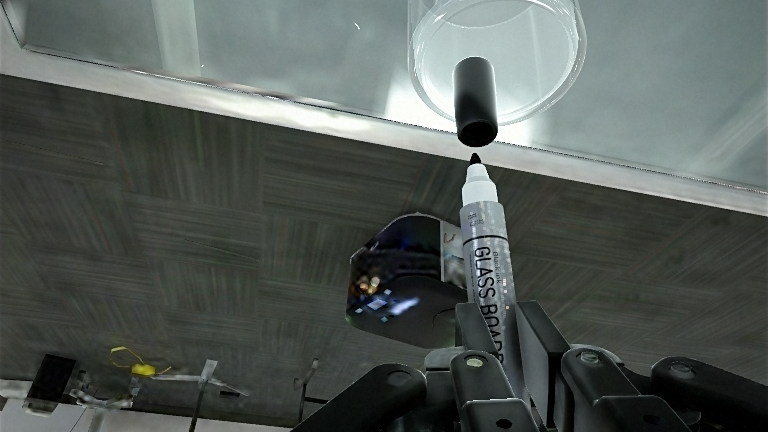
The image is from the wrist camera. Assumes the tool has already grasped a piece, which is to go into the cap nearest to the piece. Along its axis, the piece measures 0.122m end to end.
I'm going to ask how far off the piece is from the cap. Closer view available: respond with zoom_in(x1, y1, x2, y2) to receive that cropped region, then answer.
zoom_in(400, 100, 530, 230)
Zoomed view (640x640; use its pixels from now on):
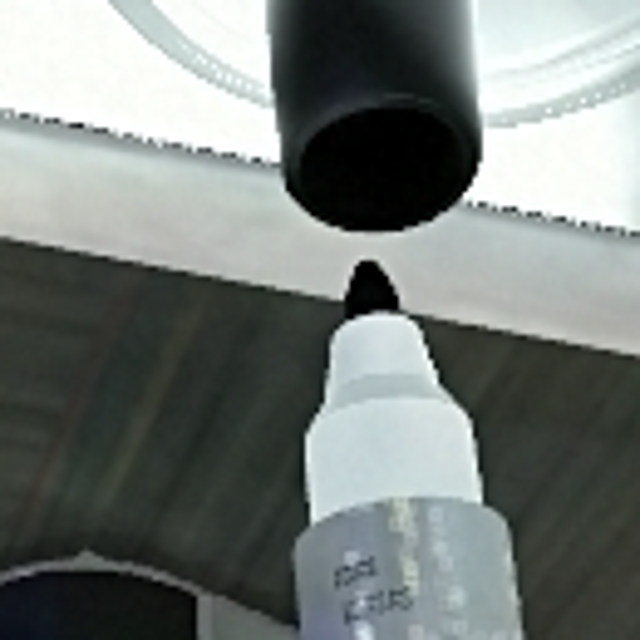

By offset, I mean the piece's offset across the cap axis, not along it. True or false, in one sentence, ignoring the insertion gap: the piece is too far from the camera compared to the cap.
False, it is not too far from the camera.

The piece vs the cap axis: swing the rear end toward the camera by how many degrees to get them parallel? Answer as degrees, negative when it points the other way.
+11.3

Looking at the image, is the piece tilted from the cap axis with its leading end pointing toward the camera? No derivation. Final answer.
Yes
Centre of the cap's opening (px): (381, 167)
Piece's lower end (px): (366, 263)
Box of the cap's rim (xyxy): [297, 106, 465, 225]
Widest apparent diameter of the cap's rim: 169 px
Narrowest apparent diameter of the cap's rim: 117 px
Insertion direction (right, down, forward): [0.05, -0.81, 0.58]
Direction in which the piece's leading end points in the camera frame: [-0.03, -0.91, 0.42]
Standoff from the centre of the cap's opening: 11.7 mm
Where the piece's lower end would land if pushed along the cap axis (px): (359, 155)
